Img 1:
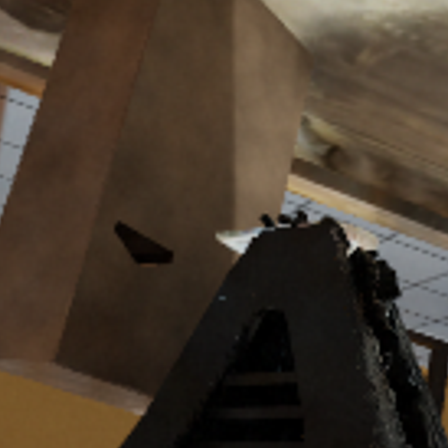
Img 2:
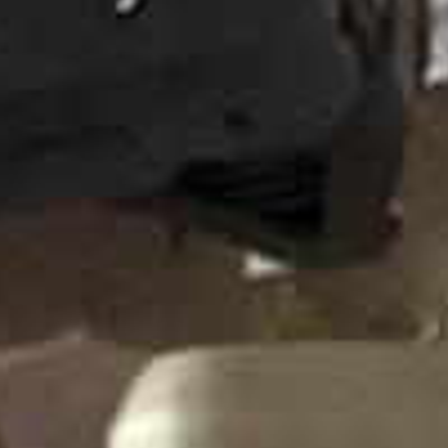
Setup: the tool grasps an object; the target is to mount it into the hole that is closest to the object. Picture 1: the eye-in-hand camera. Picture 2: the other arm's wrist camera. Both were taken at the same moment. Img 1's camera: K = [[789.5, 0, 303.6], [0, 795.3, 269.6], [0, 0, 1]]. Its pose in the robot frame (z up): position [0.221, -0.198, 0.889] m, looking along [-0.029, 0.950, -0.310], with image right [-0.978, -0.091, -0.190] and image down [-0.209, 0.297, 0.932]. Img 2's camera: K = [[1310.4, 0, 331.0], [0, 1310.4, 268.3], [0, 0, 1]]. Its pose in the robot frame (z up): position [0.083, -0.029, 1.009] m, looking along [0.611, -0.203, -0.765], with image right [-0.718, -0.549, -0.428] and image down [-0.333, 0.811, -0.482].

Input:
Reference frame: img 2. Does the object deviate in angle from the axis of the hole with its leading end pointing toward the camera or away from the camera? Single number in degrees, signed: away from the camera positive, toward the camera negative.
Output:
0
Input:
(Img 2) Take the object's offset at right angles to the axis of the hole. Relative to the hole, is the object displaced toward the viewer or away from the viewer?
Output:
Toward the viewer
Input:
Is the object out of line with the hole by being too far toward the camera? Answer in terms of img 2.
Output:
Yes
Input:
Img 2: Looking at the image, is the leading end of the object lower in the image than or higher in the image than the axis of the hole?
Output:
Lower
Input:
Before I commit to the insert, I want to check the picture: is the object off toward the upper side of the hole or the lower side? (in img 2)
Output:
It's off toward the lower side in the picture.
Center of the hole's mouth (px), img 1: (143, 250)
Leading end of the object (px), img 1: (230, 245)
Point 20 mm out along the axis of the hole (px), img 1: (232, 246)
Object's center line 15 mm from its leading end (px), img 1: (302, 242)
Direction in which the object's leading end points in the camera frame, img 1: [-0.83, 0.02, 0.56]
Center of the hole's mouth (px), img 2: (176, 224)
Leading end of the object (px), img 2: (247, 254)
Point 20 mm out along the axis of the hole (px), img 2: (277, 195)
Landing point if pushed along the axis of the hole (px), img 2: (184, 272)
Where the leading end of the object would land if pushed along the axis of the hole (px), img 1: (177, 247)
